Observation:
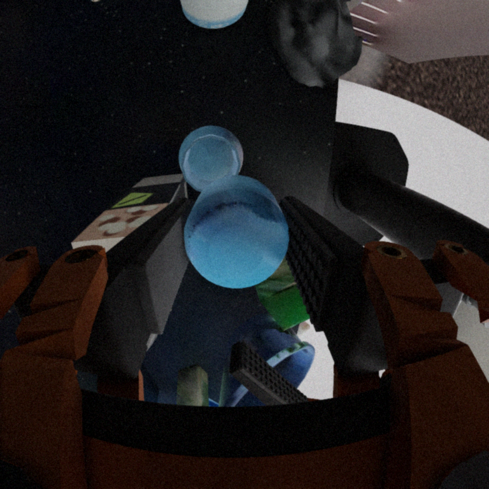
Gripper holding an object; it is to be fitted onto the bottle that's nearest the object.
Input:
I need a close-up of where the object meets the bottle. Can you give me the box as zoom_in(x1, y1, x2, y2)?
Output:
zoom_in(120, 90, 330, 300)
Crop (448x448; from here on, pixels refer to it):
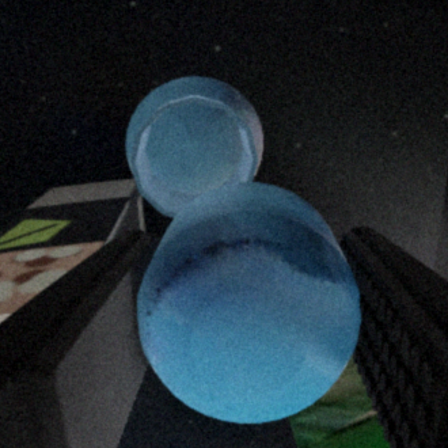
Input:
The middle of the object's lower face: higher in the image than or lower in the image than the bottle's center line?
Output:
lower
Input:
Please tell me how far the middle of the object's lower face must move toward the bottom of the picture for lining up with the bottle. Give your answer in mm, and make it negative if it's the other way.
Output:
-19.3
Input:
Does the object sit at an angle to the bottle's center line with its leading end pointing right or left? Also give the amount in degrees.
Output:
right, 5°
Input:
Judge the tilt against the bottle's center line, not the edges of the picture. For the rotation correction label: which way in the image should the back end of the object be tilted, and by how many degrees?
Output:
Right, 5°
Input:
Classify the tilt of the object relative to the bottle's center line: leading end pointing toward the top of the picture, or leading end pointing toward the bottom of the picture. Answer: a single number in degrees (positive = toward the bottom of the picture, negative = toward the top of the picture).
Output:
0
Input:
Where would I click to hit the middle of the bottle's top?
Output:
(194, 160)
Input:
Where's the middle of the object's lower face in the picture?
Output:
(248, 272)
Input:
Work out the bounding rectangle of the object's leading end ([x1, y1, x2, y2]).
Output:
[157, 182, 339, 353]
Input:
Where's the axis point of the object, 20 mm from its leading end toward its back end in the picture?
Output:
(248, 312)
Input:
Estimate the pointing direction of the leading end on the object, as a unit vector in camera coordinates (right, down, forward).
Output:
[-0.03, -0.44, 0.90]
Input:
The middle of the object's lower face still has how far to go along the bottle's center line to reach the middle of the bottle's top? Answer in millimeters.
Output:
Unclear from nearly end-on: roughly 29 to 44 mm. A side view would help.
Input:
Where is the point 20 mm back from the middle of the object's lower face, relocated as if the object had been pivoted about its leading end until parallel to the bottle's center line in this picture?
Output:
(259, 312)
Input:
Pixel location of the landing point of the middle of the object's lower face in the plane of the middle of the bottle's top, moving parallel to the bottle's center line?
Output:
(236, 230)
